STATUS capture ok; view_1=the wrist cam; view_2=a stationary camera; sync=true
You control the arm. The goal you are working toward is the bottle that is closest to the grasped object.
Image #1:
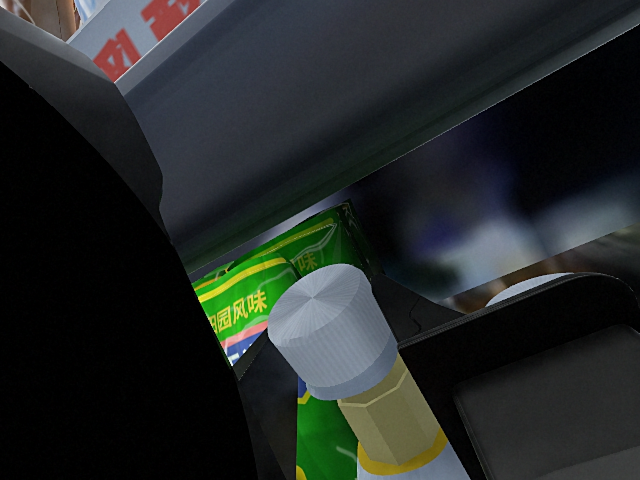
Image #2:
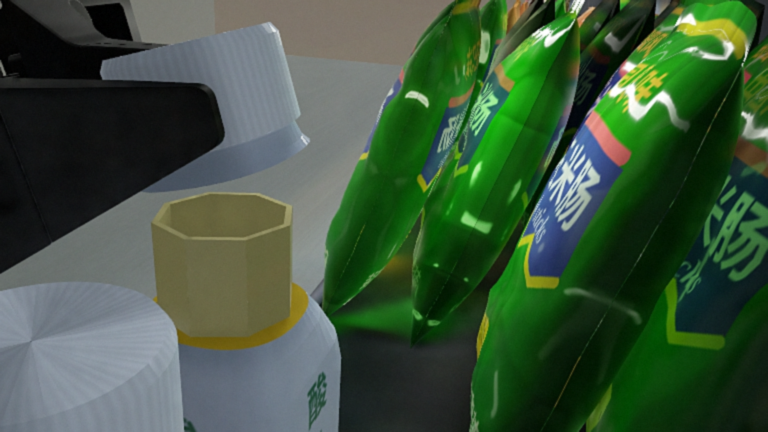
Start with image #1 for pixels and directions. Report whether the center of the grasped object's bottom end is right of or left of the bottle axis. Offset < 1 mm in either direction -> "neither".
Left
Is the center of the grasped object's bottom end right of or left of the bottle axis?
Left
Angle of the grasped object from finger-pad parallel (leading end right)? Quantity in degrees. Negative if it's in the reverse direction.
1
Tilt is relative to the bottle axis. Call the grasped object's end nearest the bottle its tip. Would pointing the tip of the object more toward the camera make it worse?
No
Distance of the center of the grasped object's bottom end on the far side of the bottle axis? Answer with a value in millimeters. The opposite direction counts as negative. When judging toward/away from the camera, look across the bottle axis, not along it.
0.4
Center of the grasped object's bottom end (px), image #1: [350, 352]
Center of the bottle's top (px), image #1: [371, 375]
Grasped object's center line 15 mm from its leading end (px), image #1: [329, 322]
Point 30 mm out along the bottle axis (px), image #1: [330, 303]
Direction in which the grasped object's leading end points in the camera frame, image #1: [0.49, 0.79, 0.36]
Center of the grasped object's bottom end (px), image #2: [226, 161]
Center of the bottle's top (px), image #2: [225, 213]
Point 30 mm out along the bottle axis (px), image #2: [220, 77]
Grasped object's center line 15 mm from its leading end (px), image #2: [205, 94]
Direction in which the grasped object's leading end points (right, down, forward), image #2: [0.21, 0.92, 0.33]
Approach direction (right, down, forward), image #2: [-0.06, 0.93, 0.36]
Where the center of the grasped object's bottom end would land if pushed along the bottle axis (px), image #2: [228, 209]
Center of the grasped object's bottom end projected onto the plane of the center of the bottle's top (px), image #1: [365, 379]
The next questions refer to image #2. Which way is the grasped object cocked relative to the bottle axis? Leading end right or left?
Right
